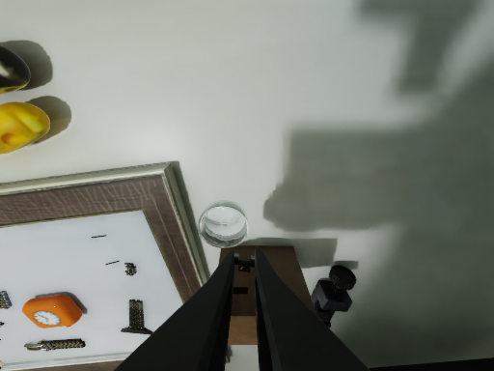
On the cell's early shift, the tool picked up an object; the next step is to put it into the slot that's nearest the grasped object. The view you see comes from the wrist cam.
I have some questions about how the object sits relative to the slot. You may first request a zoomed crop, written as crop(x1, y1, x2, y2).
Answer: crop(200, 200, 300, 300)
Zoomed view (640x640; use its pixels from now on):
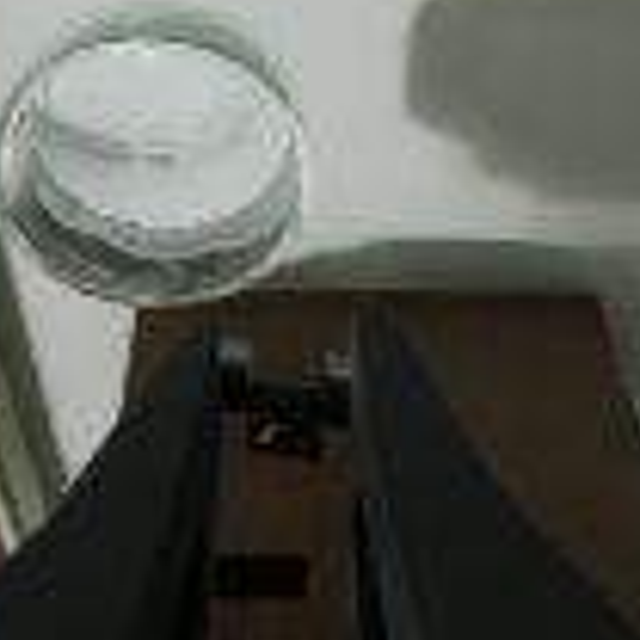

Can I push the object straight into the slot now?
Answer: No. Twist the object 10 degrees counterclockwise, as seen from its tail end. Move the object 4.8 mm left and 1.7 mm to the far side. Then push it straight in.

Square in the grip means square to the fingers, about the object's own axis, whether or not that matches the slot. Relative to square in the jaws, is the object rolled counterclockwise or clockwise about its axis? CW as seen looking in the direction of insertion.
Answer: Clockwise

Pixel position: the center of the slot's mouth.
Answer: [235, 576]

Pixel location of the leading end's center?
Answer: [285, 452]

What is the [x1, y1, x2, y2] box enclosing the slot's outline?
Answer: [159, 554, 310, 598]

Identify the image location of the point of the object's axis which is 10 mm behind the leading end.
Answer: [285, 373]

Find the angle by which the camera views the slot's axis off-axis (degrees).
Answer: 36

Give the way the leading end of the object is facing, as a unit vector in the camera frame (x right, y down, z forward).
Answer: [-0.01, 0.92, 0.40]

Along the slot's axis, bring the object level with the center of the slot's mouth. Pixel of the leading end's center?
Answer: [282, 591]

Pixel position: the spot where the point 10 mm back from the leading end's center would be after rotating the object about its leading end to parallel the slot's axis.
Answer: [286, 373]
